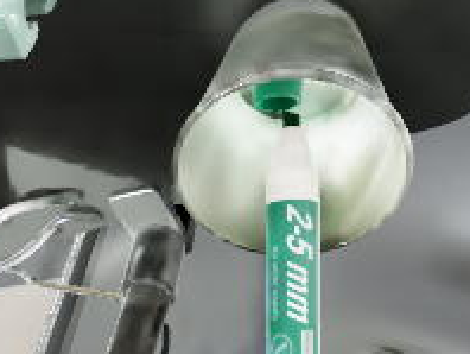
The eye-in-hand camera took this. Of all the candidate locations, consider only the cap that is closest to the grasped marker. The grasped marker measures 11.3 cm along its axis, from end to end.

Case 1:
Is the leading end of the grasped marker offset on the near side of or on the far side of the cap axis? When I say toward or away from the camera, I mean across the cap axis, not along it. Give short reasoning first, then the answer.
Leading end at (289, 110), cap at (278, 103)
Gap along the axis ≈ 4.0 mm
Pushed straight in, it lands at (290, 98)
Its miss has a component of 4.7 px to the near side
Scale that way ≈ 1.2 px/mm
Offset = 4.7 / 1.2 = 3.9 mm
Final answer: near side
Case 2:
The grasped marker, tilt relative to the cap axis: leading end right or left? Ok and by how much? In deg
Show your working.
Leading end at (289, 110)
50 mm back along its center line: (290, 265)
If it were straight, that would be at (288, 265)
The difference has a component of 2.0 px right
At about 3.14 px/mm, that's 2.0 / 3.14 = 0.6 mm
Its back end leans asin(0.6 / 50) = 1° that way, so its leading end points left
Final answer: 1° left
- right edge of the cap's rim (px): (297, 102)
